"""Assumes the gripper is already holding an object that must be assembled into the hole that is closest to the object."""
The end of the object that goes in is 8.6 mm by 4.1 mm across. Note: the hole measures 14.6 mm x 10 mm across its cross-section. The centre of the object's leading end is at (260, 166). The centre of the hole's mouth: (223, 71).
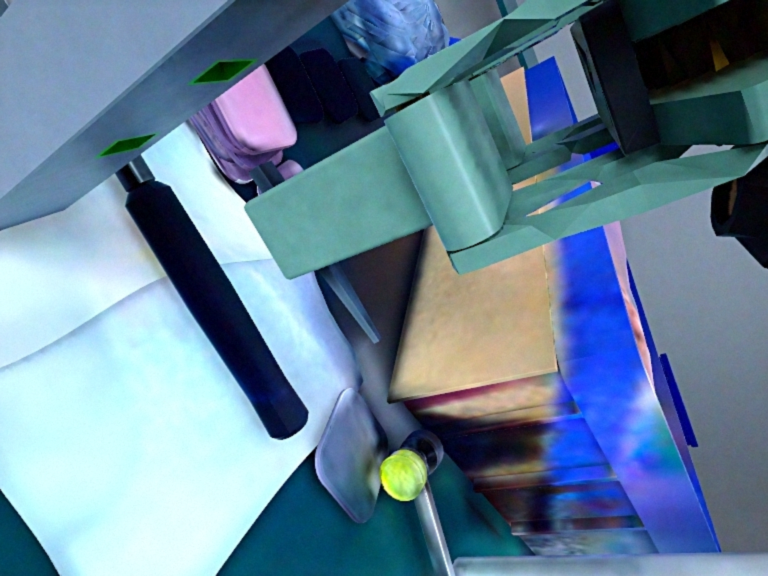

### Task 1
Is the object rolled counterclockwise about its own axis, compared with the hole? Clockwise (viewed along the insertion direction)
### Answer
no
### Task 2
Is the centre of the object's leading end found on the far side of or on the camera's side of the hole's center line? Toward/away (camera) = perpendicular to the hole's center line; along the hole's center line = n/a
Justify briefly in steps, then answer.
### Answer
Leading end at (260, 166), hole at (223, 71)
Gap along the axis ≈ 24.5 mm
Pushed straight in, it lands at (212, 80)
Its miss has a component of 3.2 px away from the camera
Scale that way ≈ 1.1 px/mm
Offset = 3.2 / 1.1 = 2.9 mm
Answer: far side
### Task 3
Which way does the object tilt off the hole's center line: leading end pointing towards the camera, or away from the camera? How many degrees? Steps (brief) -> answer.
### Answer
Leading end at (260, 166)
50 mm back along its center line: (358, 310)
If it were straight, that would be at (344, 316)
The difference has a component of 1.8 px towards the camera
At about 0.91 px/mm, that's 1.8 / 0.91 = 2.0 mm
Its back end leans asin(2.0 / 50) = 2° that way, so its leading end points away from the camera
Answer: 2 deg away
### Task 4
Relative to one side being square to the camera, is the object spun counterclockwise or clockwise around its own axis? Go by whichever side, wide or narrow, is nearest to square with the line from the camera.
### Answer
counterclockwise
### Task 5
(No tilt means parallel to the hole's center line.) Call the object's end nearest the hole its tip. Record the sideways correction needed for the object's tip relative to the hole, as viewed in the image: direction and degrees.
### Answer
Right, 5°
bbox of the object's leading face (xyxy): [248, 160, 271, 172]
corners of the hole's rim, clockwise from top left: (192, 82), (219, 62), (253, 60), (228, 79)
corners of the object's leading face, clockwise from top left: (248, 172), (258, 165), (271, 160), (261, 167)
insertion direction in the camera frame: [-0.45, -0.85, -0.26]
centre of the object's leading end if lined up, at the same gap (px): (272, 159)
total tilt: 6 deg
